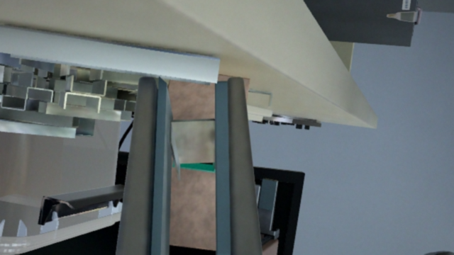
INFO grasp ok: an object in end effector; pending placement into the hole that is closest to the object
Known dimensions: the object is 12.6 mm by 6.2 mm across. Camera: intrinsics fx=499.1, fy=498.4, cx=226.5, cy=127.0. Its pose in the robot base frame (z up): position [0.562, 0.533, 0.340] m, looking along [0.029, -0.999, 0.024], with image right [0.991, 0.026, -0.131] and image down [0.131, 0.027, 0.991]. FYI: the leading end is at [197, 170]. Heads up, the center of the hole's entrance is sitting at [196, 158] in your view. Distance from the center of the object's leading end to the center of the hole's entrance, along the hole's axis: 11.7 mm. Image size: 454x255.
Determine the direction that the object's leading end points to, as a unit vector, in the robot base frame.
[0.06, -0.92, 0.40]
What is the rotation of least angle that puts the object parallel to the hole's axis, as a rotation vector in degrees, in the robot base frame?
[23, -1, -5]
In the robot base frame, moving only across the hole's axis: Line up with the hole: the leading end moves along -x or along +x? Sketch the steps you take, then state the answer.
Move right ≈ -0.6 mm, along [0.99, -0.03, -0.13]
Move toward the bottom of the picture ≈ -2.8 mm, along [0.13, 0.00, 0.99]
x: -0.6 × 0.99 + -2.8 × 0.13 = -1.0 mm
Answer: -x
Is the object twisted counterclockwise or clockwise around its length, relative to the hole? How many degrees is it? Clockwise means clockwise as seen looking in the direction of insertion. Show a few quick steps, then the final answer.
Across its leading end, its midline runs from [178, 171] to [217, 169]
Matched to the hole, that would run from [178, 167] to [216, 172]
So it's rolled about 10° counterclockwise
Answer: 10° counterclockwise
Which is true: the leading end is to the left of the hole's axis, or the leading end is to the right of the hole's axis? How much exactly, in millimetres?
0.6 mm right
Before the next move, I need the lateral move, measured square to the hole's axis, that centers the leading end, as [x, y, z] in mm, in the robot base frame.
[-0.9, 0.0, -2.7]
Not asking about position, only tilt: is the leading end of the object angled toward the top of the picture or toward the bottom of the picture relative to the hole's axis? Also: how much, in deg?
24° down
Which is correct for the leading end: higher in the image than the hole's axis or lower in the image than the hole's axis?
Lower
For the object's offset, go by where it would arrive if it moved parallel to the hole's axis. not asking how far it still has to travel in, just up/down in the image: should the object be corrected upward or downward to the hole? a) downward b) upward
b
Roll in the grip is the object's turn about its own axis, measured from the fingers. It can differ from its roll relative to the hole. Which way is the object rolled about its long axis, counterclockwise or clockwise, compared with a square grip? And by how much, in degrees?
2° counterclockwise
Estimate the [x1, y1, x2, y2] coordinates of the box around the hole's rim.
[175, 145, 217, 171]
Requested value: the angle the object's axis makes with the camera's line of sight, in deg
17
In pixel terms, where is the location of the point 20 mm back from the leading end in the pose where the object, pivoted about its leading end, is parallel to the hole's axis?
[197, 178]
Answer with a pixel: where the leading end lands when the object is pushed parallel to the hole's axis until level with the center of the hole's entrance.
[197, 166]
